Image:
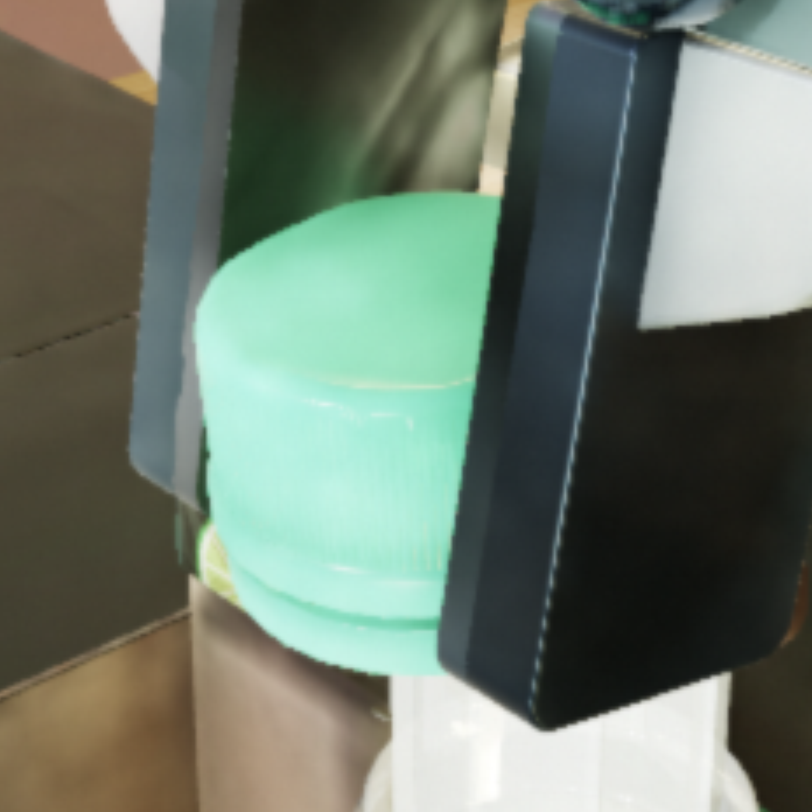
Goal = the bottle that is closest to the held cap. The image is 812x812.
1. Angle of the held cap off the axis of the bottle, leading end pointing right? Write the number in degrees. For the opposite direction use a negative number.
4

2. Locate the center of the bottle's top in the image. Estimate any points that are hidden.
[561, 622]

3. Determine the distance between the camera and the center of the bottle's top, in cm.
14.7 cm

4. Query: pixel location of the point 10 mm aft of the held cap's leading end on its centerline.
[424, 407]

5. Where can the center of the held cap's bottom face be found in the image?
[436, 548]

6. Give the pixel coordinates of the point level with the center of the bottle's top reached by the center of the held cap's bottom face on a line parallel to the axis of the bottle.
[437, 621]

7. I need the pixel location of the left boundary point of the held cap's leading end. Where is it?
[231, 556]

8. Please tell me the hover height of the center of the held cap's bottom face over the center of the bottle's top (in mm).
5 mm

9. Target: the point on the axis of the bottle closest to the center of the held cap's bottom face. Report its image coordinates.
[563, 548]

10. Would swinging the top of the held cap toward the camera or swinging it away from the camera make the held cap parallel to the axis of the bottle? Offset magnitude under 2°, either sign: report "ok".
away

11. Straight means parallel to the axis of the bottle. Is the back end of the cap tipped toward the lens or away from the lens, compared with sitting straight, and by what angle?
Toward the lens, 3°

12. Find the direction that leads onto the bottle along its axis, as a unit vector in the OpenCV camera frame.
[0.05, 0.88, 0.46]

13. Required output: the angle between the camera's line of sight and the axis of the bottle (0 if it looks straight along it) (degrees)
56°

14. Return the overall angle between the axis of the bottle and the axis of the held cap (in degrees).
5°
